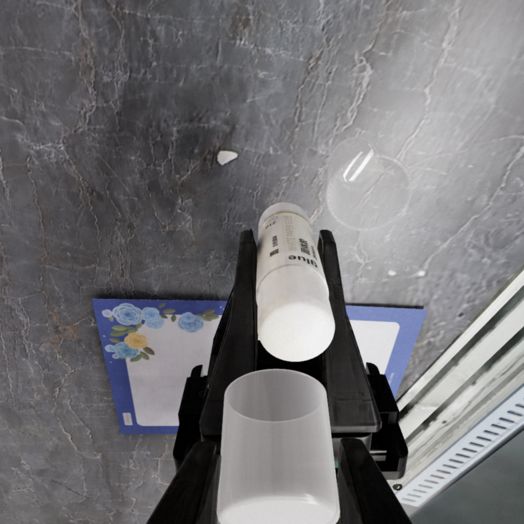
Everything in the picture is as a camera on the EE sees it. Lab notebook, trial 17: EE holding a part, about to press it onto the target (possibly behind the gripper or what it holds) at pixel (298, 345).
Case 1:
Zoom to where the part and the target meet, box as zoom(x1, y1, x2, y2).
zoom(160, 224, 460, 524)
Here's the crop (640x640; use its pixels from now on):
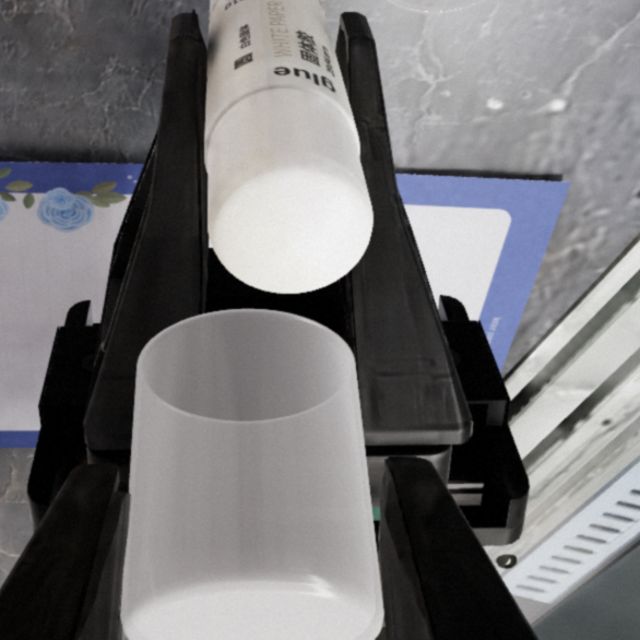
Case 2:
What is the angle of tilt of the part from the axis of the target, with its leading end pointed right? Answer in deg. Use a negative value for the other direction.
1
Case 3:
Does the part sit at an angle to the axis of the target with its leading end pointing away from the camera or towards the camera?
Towards
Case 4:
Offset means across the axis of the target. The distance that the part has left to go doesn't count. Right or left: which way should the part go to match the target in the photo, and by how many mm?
Right, 7.3 mm
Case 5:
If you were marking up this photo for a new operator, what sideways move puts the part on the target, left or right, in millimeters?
Right, 7.3 mm
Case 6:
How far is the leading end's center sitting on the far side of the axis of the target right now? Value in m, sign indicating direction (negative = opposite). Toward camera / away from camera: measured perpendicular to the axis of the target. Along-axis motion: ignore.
-0.0041
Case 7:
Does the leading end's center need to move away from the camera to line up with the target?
Yes
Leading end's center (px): (245, 370)
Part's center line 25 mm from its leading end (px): (251, 602)
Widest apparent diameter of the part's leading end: 218 px
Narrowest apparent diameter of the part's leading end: 116 px
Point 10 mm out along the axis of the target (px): (301, 315)
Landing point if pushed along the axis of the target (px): (241, 240)
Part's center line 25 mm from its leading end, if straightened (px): (253, 588)
